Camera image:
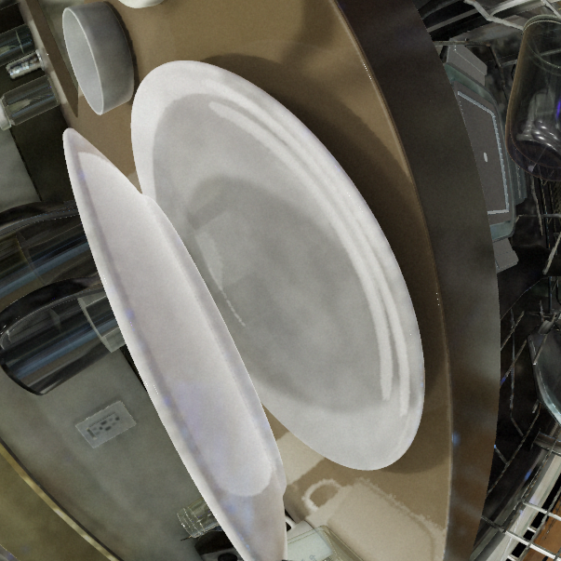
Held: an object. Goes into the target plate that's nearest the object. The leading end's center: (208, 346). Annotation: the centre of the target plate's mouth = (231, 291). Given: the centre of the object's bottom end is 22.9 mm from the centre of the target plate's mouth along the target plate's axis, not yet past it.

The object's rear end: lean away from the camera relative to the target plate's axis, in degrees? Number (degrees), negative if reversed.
+5
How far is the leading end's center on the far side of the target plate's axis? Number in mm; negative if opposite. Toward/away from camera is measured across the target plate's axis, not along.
-3.5
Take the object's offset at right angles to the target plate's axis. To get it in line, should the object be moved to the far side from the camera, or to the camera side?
To the far side from the camera, 3.5 mm.
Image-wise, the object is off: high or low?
Low
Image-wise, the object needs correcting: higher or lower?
Higher
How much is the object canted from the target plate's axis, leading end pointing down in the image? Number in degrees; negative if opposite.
+7
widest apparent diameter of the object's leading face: 328 px
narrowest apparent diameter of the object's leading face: 37 px
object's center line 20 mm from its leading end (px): (165, 366)
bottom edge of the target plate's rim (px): (332, 458)
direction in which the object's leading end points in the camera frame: [0.90, -0.39, 0.18]
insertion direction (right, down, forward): [0.84, -0.48, 0.27]
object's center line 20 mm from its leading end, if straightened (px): (168, 371)
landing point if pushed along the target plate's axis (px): (251, 319)
